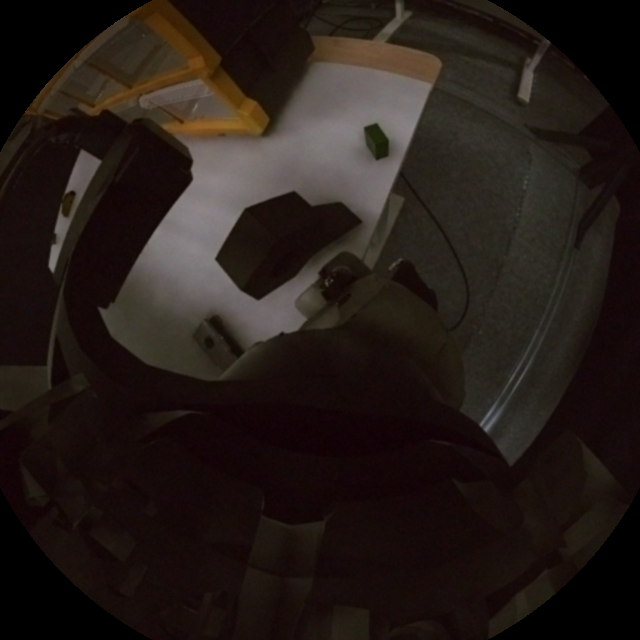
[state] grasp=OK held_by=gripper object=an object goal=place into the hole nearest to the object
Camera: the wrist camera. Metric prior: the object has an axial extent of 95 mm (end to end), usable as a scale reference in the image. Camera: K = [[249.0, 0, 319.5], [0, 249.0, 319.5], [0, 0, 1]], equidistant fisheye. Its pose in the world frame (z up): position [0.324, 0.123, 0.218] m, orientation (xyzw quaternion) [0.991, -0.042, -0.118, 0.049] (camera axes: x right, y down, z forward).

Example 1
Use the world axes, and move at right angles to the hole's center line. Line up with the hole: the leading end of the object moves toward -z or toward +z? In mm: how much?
+z, 2 mm
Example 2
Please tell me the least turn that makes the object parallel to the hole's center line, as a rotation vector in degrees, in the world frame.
[-10, -8, 2]
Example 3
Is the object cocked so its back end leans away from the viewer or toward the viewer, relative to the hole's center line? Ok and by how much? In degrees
away, 13 degrees
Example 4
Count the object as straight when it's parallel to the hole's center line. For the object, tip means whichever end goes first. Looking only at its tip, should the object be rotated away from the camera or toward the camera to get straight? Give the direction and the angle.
Away from the camera, 13°
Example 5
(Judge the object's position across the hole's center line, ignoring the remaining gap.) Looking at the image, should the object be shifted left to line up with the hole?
No
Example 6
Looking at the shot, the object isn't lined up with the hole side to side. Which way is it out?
Left
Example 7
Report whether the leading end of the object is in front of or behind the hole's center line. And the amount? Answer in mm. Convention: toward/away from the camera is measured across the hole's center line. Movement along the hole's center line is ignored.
behind, 3 mm
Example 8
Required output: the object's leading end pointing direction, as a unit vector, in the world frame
[-0.58, 0.79, 0.22]
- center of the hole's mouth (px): [288, 262]
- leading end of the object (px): [307, 288]
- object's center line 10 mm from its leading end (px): [318, 300]
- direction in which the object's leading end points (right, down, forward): [-0.68, -0.72, -0.14]
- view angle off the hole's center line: 71 degrees
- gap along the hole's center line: 21 mm
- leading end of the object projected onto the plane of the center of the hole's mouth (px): [286, 266]
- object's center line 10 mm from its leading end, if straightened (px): [317, 300]
